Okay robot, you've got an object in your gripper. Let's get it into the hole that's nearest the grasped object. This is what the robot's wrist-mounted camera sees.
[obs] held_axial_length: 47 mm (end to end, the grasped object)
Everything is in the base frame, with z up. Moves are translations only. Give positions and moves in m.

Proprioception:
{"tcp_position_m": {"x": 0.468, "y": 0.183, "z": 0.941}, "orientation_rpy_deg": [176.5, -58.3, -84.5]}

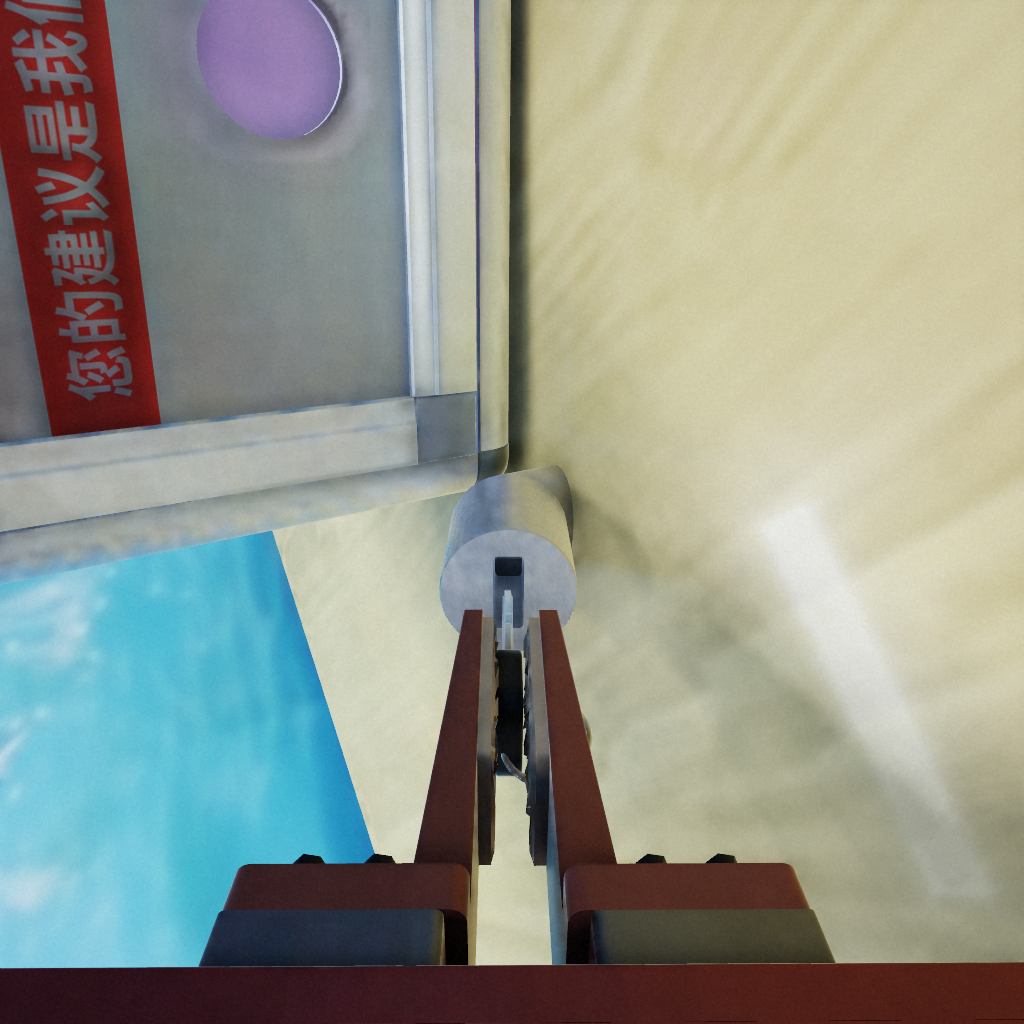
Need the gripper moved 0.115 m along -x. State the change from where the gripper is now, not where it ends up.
{"x": -0.115, "y": 0.000, "z": 0.000}
